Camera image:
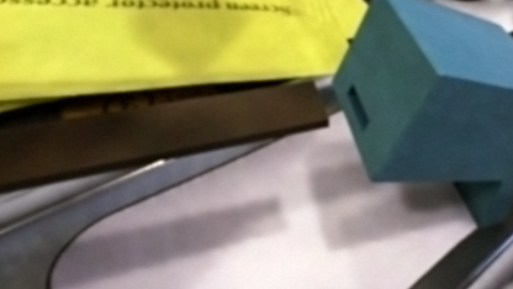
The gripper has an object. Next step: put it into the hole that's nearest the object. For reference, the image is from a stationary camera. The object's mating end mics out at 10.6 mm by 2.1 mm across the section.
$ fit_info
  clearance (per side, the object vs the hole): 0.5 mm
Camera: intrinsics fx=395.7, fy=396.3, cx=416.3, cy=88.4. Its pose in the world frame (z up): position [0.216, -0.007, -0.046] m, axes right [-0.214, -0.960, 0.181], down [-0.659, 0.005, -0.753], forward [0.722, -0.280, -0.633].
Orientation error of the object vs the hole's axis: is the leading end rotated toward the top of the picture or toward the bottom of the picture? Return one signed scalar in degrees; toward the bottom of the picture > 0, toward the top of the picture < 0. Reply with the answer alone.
-17
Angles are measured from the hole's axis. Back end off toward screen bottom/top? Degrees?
Toward screen bottom, 17°
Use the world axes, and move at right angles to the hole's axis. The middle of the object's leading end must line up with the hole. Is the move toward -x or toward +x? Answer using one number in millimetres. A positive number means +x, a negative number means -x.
2.7
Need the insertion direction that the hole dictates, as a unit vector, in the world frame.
[0.18, -0.93, -0.33]
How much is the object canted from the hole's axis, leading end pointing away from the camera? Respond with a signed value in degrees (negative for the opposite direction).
-17
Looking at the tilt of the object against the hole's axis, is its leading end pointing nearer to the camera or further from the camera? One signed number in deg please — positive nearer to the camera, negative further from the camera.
17
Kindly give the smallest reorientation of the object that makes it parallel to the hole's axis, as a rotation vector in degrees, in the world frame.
[24, 4, 1]
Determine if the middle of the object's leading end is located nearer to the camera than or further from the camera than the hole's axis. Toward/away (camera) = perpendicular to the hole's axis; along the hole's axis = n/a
nearer
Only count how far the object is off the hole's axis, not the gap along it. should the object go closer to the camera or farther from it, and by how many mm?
farther from the camera, 3.8 mm
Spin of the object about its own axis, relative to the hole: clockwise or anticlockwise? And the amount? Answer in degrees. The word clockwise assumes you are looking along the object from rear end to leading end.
2° clockwise
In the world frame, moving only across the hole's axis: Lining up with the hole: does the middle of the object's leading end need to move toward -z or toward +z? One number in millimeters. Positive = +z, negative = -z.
-2.4
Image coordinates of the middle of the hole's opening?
(357, 107)
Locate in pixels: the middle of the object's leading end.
(322, 102)
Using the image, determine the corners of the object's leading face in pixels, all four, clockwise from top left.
(316, 79), (329, 119), (329, 127), (317, 87)
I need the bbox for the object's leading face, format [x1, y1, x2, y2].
[316, 79, 329, 127]
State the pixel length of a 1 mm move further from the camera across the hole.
2.4
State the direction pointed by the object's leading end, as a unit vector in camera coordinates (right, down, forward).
[0.92, -0.17, 0.35]
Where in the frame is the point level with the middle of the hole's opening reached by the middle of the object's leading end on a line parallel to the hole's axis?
(367, 107)
